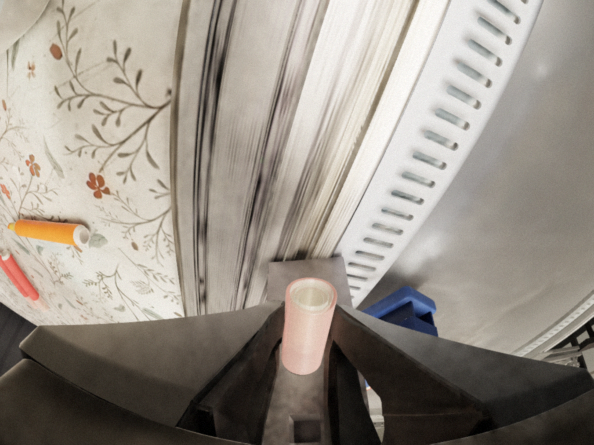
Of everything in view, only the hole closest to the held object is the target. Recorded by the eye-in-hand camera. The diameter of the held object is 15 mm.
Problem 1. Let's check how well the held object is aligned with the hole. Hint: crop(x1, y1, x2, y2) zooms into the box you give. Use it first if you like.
crop(190, 265, 370, 445)
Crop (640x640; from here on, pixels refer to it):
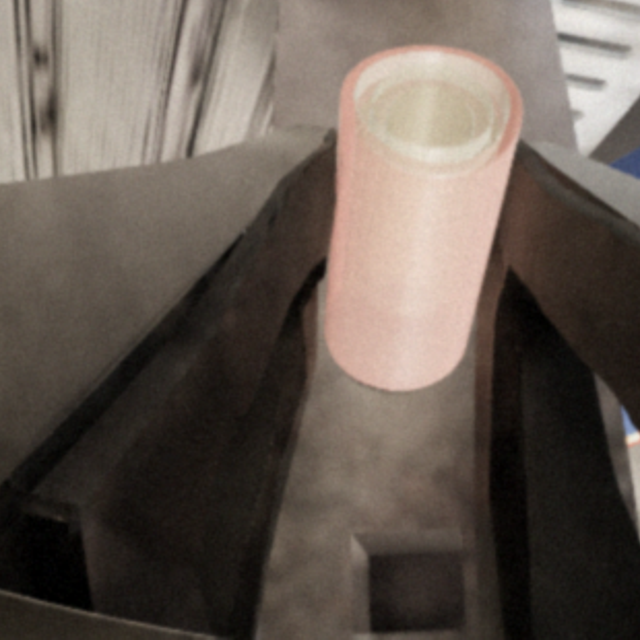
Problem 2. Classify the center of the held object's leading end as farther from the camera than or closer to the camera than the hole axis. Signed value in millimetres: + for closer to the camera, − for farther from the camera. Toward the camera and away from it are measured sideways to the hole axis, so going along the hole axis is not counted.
6.5
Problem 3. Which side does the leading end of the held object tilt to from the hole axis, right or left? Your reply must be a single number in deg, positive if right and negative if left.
-10
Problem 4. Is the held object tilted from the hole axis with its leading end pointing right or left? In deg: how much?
10 deg left
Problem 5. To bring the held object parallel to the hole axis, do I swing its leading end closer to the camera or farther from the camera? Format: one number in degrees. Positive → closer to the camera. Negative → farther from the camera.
-9
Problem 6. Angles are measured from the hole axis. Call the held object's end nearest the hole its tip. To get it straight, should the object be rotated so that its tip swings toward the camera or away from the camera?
Away from the camera
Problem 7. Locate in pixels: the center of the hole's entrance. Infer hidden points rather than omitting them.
[396, 326]
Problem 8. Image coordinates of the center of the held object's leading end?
[396, 330]
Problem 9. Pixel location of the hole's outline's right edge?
[465, 313]
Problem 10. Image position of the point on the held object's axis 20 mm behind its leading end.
[415, 217]
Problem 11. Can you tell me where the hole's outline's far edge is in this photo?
[384, 266]
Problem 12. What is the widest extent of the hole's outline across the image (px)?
141
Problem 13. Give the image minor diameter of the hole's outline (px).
125
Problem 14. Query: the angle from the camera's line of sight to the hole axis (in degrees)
21
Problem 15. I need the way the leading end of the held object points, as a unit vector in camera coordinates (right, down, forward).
[-0.07, 0.86, 0.50]
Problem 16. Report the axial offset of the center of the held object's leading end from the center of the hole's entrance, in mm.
15.8
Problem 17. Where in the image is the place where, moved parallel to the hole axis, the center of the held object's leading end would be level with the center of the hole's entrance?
[404, 374]
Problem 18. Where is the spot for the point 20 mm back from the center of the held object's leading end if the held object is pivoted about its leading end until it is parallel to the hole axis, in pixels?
[381, 253]
